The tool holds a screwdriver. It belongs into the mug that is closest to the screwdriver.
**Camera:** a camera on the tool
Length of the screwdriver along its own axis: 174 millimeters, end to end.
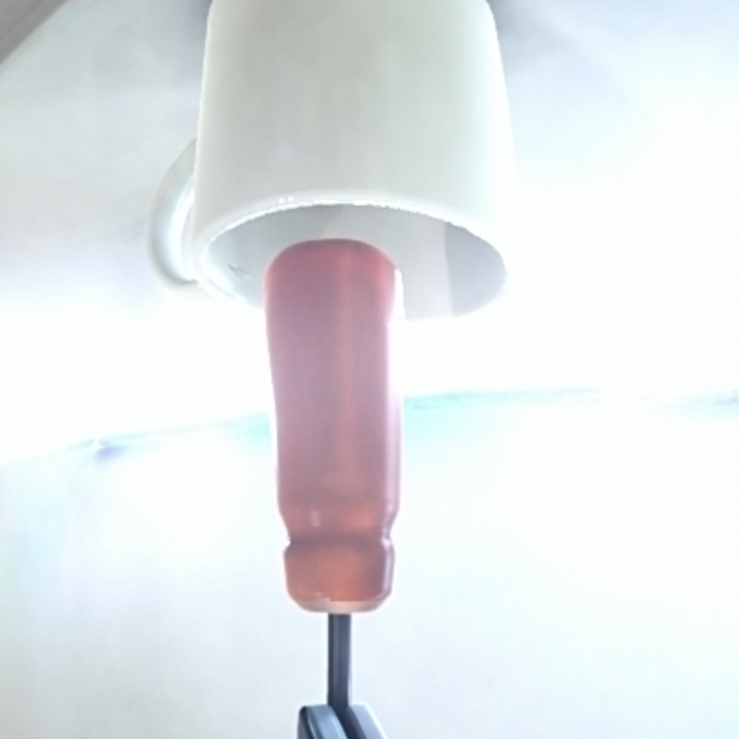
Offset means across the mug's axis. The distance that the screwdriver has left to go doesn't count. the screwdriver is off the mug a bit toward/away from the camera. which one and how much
toward, 20.1 mm

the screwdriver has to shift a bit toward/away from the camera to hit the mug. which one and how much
away, 20.1 mm

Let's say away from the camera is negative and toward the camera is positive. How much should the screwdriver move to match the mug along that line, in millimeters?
-20.1 mm

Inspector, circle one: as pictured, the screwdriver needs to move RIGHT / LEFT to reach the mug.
Right

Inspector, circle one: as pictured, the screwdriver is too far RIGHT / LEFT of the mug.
Left

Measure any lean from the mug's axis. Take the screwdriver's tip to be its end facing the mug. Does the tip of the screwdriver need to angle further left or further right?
Further right
